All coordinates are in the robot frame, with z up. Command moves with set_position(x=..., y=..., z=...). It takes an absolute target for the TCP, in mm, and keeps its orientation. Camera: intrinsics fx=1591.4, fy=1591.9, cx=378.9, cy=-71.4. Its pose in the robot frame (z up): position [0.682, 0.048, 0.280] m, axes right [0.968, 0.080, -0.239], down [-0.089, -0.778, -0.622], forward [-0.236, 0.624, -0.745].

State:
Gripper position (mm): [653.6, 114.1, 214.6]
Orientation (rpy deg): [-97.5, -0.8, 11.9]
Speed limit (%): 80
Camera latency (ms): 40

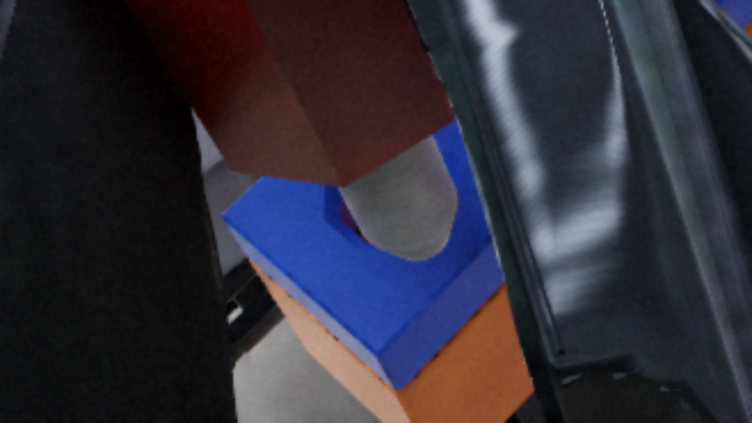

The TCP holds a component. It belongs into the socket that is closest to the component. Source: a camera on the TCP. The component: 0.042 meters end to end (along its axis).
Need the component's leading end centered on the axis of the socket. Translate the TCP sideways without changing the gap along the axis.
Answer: set_position(x=649.6, y=121.0, z=214.6)

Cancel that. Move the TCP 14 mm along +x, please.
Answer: set_position(x=667.6, y=114.1, z=214.6)
